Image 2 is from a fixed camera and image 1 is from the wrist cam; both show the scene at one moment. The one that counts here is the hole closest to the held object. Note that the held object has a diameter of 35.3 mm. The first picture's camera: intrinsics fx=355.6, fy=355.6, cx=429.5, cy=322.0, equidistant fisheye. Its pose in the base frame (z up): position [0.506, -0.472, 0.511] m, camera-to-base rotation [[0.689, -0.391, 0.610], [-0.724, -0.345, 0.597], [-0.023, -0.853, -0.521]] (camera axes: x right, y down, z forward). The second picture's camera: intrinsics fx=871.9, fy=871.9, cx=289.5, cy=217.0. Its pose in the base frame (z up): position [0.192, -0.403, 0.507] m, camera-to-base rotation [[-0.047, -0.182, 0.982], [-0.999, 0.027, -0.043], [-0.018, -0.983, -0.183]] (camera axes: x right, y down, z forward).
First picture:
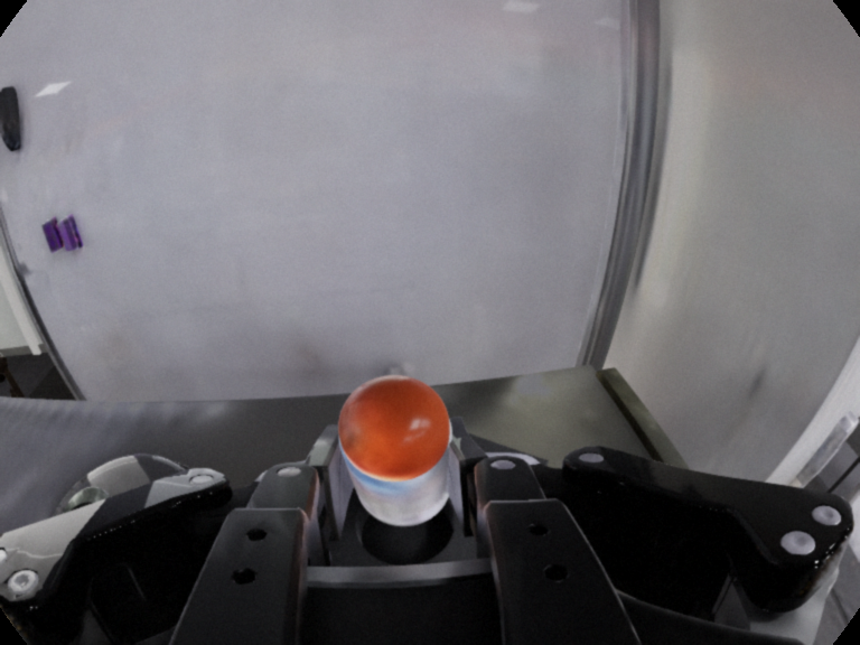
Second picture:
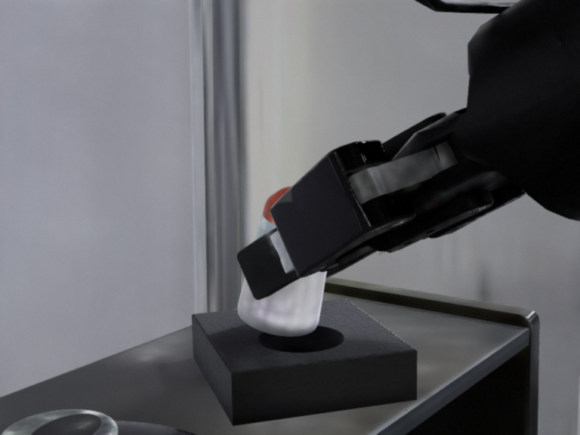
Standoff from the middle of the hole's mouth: 6.4 mm
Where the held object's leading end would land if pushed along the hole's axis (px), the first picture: (404, 491)
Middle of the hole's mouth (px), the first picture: (404, 520)
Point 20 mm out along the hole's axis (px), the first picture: (399, 493)
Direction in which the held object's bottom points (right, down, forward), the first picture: [-0.01, 0.69, 0.72]
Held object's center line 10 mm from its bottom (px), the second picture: (281, 296)
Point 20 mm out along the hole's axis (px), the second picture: (300, 291)
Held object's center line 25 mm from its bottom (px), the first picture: (399, 458)

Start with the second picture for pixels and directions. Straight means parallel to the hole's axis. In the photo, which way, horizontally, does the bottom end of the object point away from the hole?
Left

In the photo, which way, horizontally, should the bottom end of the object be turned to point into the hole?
Right

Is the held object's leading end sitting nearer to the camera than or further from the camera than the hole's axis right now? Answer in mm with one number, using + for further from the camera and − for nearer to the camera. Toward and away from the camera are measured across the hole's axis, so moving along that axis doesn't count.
8.8

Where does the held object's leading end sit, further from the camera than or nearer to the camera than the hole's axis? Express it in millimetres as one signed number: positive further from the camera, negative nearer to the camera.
8.8
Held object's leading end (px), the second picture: (277, 317)
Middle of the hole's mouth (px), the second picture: (300, 338)
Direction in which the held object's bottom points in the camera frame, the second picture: [-0.19, 0.93, 0.33]
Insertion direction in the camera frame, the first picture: [0.02, 0.85, 0.52]
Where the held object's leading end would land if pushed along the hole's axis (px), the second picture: (277, 331)
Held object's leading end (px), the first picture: (403, 482)

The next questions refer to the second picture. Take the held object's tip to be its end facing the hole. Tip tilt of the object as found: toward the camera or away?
As found, the tip is tilted 8.9° away from the camera.
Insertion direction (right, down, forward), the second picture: [0.02, 0.98, 0.18]

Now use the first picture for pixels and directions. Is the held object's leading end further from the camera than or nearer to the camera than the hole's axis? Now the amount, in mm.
13.0 mm further

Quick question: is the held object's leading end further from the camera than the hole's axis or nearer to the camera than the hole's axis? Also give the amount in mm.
13.0 mm further

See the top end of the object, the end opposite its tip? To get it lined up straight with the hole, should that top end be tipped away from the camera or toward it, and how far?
Away from the camera, 14.7 degrees.

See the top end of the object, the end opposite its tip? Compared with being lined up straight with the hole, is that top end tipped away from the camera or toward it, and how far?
Toward the camera, 14.7 degrees.
